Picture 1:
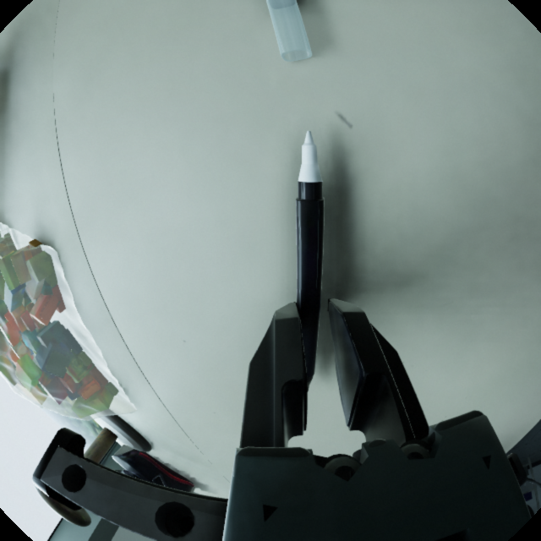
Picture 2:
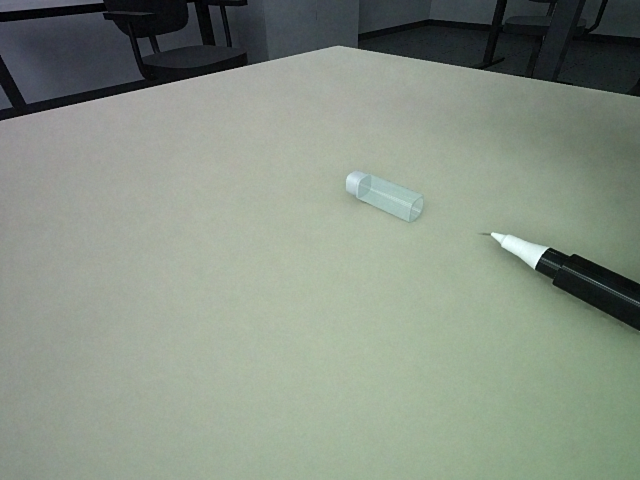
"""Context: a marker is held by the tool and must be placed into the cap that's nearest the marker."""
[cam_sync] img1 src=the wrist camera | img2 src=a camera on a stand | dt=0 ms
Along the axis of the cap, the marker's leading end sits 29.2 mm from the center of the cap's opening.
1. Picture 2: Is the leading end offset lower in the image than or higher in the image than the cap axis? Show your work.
Leading end at (491, 233), cap at (416, 208)
Gap along the axis ≈ 29.2 mm
Pushed straight in, it lands at (416, 202)
Its miss has a component of 5.9 px toward the top of the picture
Scale that way ≈ 2.61 px/mm
Offset = 5.9 / 2.61 = 2.3 mm
Answer: higher

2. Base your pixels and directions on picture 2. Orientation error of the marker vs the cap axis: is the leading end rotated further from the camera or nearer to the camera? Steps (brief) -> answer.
If it were straight, the marker would be seen about 79° from end-on
It's seen about 72° from end-on
Its tail end leans 79 - 72 = 7° nearer to the camera, so its leading end points further from the camera
Answer: further

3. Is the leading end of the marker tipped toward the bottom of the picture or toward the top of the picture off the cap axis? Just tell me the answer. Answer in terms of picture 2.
up

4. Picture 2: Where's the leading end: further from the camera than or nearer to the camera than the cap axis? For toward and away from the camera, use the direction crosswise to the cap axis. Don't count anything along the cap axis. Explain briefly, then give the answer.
Picture 2: leading end at (491, 233), cap at (416, 208)
Picture 1: leading end at (308, 130), cap at (296, 55)
Let g be the gap along the axis, d the offset away from picture 2's camera, and s the offset downward in picture 2
s ≈ -2.3 mm
In picture 2 it looks 25.9 mm out along the axis: 0.93 g + 0.37 d = 25.9
In picture 1 it looks -1.5 mm across the axis (right is positive): 0.86 d - 0.52 s = -1.5
Solving: g = 29.1 mm, d = -3.1 mm
Answer: nearer
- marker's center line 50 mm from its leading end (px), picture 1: (310, 268)
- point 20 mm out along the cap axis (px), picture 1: (308, 105)
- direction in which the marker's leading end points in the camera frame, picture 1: [-0.05, -0.90, -0.44]
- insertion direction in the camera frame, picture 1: [-0.19, -0.89, -0.41]
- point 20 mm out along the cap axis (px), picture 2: (464, 229)
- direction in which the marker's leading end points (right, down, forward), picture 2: [-0.62, -0.47, 0.63]
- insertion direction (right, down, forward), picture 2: [-0.72, -0.42, 0.55]
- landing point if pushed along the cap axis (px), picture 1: (291, 52)

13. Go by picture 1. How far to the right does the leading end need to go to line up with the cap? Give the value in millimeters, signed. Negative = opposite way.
+1.6

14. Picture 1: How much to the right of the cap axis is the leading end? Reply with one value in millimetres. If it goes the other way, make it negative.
-1.6
